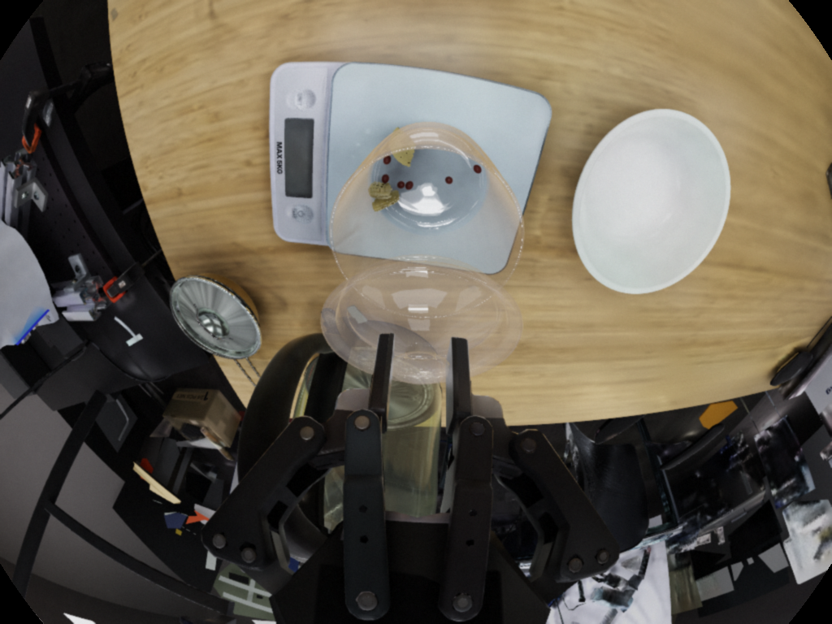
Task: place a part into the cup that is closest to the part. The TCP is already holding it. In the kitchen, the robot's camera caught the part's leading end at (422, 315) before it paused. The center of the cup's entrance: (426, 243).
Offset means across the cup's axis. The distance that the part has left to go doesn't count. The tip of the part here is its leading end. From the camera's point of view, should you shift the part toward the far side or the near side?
The near side
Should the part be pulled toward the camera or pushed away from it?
pulled
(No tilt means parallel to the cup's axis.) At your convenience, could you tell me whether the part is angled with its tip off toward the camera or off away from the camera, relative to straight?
Toward
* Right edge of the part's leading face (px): (503, 318)
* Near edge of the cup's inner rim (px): (430, 148)
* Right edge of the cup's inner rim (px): (520, 249)
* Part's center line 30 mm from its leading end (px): (419, 370)
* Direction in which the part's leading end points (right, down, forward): [0.04, -0.79, 0.61]
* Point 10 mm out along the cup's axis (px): (426, 254)
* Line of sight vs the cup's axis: 28°
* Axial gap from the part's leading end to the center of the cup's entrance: 9.5 mm
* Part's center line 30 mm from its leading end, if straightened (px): (419, 362)
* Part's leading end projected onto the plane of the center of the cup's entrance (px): (422, 303)
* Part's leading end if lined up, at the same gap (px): (426, 253)
